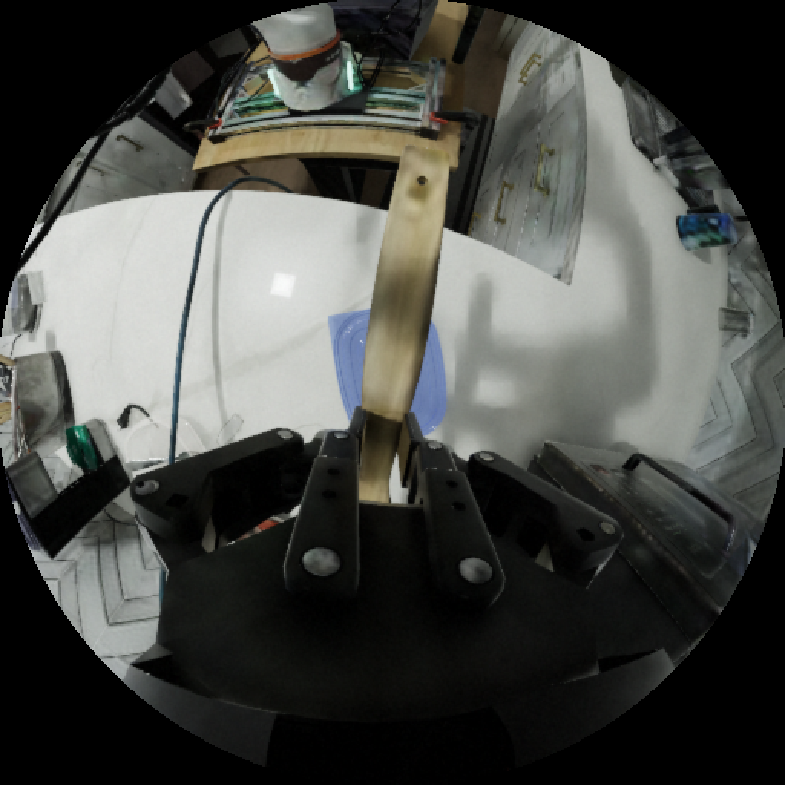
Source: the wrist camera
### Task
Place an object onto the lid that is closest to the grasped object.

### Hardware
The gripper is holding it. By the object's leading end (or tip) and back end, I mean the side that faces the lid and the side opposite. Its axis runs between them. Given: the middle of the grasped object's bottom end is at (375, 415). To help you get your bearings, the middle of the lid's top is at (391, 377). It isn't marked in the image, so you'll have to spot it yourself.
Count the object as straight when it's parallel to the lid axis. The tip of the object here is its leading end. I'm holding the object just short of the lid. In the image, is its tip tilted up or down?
Up
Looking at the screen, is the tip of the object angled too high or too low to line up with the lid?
Too high
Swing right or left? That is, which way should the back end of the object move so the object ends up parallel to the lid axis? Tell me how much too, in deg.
right, 1°
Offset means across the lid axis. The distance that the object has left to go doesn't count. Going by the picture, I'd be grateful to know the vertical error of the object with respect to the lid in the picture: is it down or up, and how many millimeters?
Up, 18 mm
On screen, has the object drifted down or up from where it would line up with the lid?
Up
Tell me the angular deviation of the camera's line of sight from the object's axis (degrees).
25°
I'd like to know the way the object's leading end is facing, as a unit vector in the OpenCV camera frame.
[-0.02, -0.35, 0.94]
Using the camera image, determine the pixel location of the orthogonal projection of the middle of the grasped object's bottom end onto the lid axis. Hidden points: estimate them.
(406, 446)
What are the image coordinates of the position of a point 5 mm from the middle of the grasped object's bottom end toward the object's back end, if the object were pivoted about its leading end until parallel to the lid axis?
(375, 419)
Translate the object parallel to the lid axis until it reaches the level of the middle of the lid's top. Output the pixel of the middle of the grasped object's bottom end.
(377, 362)
